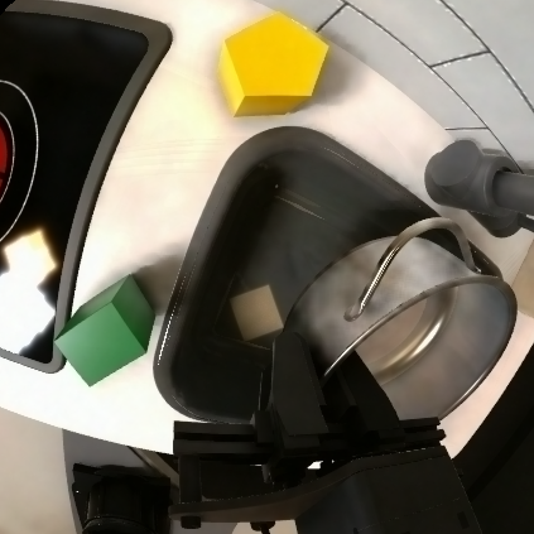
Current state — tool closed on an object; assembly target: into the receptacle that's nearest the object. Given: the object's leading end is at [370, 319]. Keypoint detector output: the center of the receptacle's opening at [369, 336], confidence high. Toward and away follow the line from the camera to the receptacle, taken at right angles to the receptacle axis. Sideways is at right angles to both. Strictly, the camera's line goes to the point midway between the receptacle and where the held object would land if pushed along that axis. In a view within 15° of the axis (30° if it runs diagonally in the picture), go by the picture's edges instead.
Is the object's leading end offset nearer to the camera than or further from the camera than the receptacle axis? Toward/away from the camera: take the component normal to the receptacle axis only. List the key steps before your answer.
Leading end at [370, 319], receptacle at [369, 336]
Gap along the axis ≈ 12.8 mm
Pushed straight in, it lands at [360, 310]
Its miss has a component of 24.0 px nearer to the camera
Scale that way ≈ 1.25 px/mm
Offset = 24.0 / 1.25 = 19.2 mm
=> Nearer
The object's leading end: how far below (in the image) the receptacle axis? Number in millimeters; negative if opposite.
-8.0
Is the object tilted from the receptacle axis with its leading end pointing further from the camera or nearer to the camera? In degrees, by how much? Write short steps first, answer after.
If it were straight, the object would be seen about 40° from end-on
It's seen about 51° from end-on
Its tail end leans 51 - 40 = 11° further from the camera, so its leading end points nearer to the camera
=> 11° nearer
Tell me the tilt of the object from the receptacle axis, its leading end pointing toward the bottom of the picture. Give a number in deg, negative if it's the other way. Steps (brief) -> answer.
Leading end at [370, 319]
50 mm back along its center line: [420, 383]
If it were straight, that would be at [424, 365]
The difference has a component of 16.4 px toward the bottom of the picture
At about 2.17 px/mm, that's 16.4 / 2.17 = 7.6 mm
Its tail end leans asin(7.6 / 50) = 9° that way, so its leading end points toward the top of the picture
=> -9
